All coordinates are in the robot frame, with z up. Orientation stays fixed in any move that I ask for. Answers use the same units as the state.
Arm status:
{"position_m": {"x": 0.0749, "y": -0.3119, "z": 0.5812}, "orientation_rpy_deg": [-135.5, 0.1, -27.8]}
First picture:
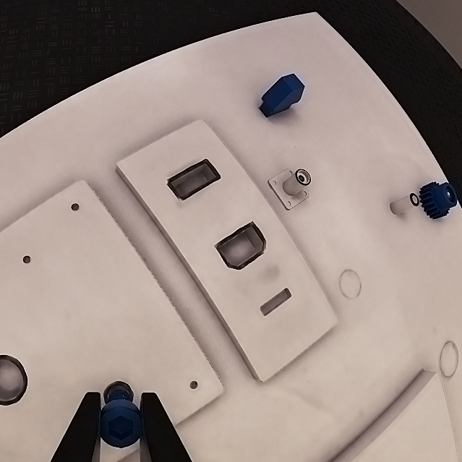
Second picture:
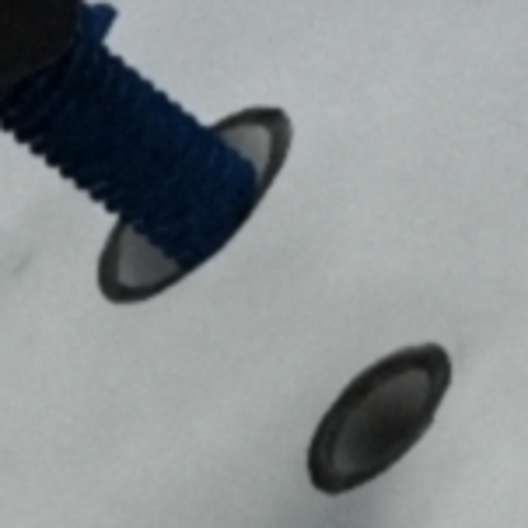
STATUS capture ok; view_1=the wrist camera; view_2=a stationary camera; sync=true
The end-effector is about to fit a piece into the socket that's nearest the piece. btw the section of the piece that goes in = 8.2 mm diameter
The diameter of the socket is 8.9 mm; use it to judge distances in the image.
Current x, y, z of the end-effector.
{"x": 0.0749, "y": -0.3119, "z": 0.5812}
